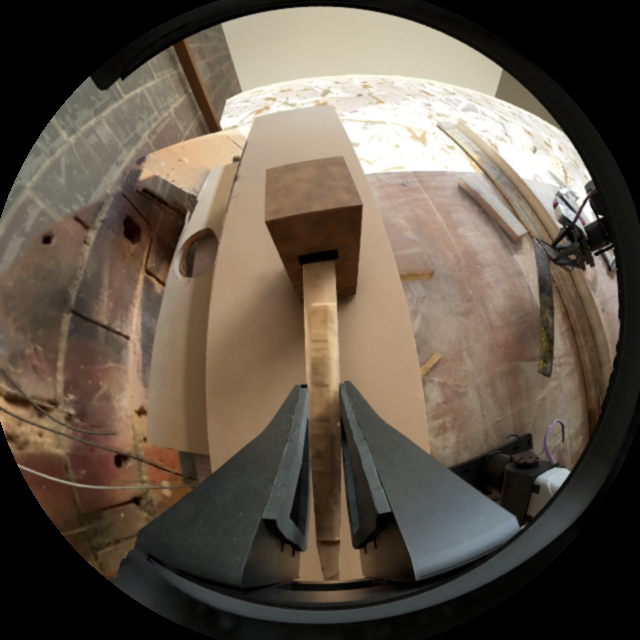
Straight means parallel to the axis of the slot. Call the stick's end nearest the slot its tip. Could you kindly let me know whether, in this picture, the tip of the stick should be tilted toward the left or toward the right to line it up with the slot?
The tip should be tilted toward the left.
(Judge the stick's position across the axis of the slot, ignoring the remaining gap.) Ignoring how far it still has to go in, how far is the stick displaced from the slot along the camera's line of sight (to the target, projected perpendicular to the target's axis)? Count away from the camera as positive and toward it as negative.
+1.9 mm
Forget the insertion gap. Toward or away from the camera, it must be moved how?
Toward the camera
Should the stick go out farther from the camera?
No
